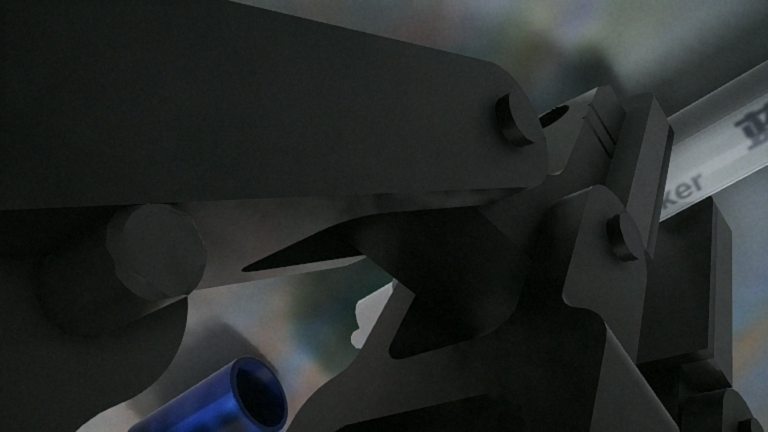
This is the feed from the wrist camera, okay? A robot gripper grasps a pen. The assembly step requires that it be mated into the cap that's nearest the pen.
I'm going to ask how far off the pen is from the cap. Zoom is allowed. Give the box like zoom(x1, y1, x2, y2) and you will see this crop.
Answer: zoom(190, 242, 380, 432)
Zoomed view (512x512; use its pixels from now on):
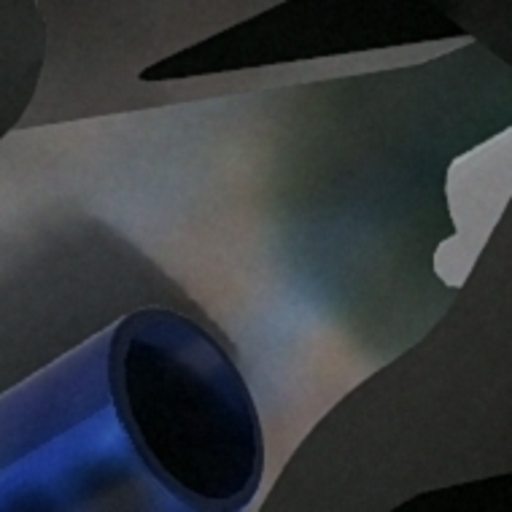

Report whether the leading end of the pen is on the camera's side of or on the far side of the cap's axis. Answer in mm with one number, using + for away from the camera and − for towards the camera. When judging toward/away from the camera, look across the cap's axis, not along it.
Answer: 1

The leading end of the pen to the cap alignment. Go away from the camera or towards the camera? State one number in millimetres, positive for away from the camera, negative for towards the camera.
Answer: -1

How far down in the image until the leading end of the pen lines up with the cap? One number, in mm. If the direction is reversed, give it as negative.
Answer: 0

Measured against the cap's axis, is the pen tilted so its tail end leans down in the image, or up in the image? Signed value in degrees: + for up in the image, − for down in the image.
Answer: -0.7

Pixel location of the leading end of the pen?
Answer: x=439, y=273

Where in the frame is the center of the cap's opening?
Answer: x=192, y=408

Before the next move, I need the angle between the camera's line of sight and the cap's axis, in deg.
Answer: 56.4°

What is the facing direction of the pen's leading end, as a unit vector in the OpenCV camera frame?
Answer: [-0.81, 0.50, 0.31]

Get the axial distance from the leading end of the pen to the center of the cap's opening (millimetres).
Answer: 22 mm

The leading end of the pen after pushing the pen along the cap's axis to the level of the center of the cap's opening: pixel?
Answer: x=199, y=411

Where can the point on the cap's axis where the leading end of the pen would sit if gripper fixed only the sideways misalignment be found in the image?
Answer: x=432, y=269

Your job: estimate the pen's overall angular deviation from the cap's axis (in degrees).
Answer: 0.7°
